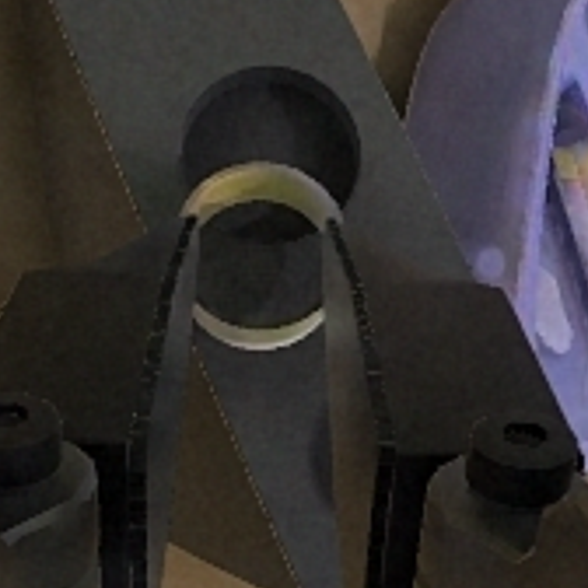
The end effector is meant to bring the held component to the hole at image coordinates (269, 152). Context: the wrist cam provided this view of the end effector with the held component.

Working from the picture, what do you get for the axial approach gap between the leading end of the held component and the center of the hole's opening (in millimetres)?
5.0 mm

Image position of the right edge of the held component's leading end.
[340, 269]

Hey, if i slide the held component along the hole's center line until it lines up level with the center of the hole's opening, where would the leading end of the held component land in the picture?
[258, 276]

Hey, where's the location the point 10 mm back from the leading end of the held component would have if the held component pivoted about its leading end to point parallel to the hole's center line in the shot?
[261, 255]

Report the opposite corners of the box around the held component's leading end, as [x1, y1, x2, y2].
[178, 193, 339, 349]

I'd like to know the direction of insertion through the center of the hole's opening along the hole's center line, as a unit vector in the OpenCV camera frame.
[0.01, 0.30, 0.95]

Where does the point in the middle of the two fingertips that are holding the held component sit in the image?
[260, 239]

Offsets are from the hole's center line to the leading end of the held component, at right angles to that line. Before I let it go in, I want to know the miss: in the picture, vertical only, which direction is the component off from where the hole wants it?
Down

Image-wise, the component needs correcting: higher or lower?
Higher

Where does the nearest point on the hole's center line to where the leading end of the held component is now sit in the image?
[270, 141]

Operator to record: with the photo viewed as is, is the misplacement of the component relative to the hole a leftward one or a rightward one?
Leftward

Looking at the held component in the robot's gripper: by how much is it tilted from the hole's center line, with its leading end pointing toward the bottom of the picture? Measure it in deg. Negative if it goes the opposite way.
5.8

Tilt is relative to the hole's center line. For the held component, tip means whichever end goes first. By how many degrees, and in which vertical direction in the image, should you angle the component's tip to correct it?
5.8° up

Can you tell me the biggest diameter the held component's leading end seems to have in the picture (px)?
161 px

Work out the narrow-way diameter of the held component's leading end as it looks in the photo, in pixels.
154 px

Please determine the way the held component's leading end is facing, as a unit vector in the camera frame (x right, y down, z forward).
[0.01, 0.39, 0.92]
